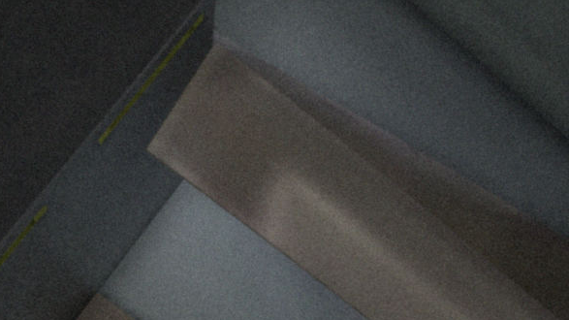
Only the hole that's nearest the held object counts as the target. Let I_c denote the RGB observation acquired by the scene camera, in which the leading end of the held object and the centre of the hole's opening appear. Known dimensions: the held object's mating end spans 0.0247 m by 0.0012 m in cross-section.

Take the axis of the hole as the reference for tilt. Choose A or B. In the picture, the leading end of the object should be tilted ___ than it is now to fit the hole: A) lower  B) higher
A
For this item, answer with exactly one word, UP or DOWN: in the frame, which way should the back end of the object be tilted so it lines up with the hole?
UP
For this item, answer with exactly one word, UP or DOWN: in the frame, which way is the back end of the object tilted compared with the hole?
DOWN
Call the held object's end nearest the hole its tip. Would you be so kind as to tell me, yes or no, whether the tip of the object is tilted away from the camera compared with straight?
No
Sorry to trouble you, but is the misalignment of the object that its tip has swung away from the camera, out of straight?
No
